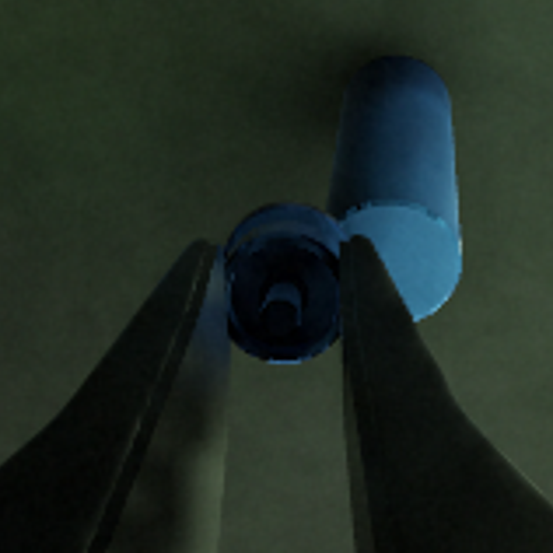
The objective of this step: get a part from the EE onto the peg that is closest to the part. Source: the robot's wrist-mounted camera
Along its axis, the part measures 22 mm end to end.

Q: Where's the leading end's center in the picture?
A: (288, 265)
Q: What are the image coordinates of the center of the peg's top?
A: (389, 265)
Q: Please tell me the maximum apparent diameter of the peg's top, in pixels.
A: 144
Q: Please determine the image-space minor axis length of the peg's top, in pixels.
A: 125
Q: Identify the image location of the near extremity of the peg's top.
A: (398, 200)
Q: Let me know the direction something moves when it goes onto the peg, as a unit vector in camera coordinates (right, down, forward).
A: [0.11, -0.34, 0.93]
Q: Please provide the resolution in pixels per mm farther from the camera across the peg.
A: 7.9
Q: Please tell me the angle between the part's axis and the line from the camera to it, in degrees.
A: 13.1
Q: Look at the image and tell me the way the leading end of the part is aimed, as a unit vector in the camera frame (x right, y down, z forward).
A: [0.05, -0.07, 1.00]
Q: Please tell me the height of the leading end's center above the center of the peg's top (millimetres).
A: 3.2
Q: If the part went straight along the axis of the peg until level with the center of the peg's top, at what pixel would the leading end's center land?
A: (291, 251)
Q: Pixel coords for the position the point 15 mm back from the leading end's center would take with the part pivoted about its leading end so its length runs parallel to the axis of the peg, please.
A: (273, 339)
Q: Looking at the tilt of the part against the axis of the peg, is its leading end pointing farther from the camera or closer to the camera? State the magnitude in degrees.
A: 16.3° farther
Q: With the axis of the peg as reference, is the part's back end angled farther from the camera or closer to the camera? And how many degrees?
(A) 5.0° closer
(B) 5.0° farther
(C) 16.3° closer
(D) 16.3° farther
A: C
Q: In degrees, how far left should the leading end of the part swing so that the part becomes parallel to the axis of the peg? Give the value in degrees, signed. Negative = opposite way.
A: -1.9
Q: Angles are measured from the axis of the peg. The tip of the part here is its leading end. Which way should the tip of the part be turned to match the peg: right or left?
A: Right
